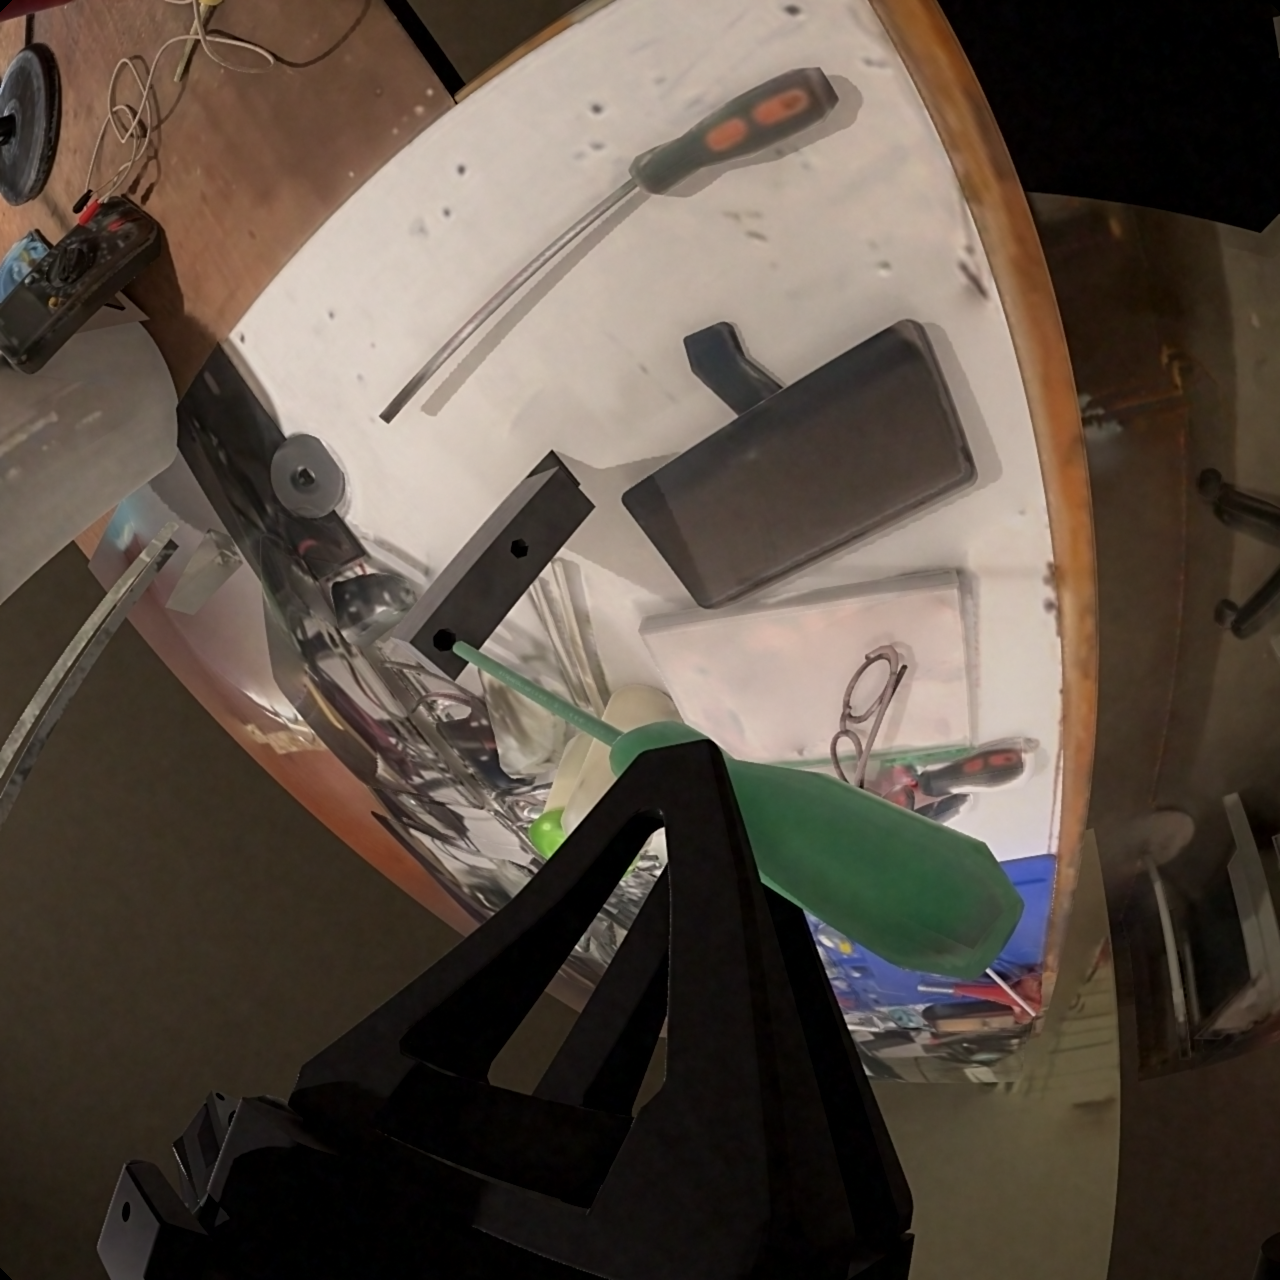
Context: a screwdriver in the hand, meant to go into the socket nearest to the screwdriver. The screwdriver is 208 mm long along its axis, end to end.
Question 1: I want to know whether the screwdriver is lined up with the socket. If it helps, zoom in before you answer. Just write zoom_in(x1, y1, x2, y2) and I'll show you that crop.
zoom_in(410, 590, 510, 690)
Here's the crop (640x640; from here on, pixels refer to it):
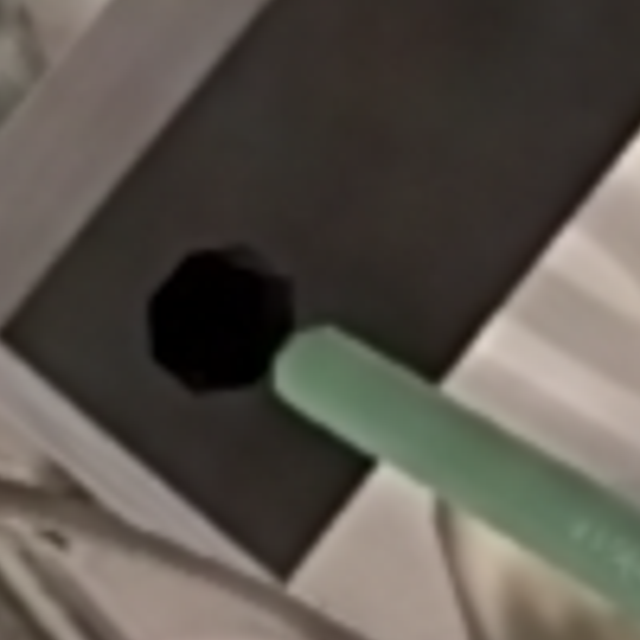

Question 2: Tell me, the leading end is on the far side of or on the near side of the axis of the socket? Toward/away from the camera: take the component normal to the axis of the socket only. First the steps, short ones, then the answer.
Leading end at (312, 365), socket at (222, 317)
Gap along the axis ≈ 14.3 mm
Pushed straight in, it lands at (245, 348)
Its miss has a component of 30.1 px to the far side
Scale that way ≈ 14.78 px/mm
Offset = 30.1 / 14.78 = 2.0 mm
Answer: far side

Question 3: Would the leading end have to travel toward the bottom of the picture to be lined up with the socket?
no

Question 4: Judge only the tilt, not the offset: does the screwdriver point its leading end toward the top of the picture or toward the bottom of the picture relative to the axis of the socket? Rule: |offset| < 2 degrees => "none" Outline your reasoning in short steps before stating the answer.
Leading end at (312, 365)
50 mm back along its center line: (612, 553)
If it were straight, that would be at (620, 443)
The difference has a component of 108.9 px toward the bottom of the picture
At about 20.29 px/mm, that's 108.9 / 20.29 = 5.4 mm
Its back end leans asin(5.4 / 50) = 6° that way, so its leading end points toward the top of the picture
Answer: up

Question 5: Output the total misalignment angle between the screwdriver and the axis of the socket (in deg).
6
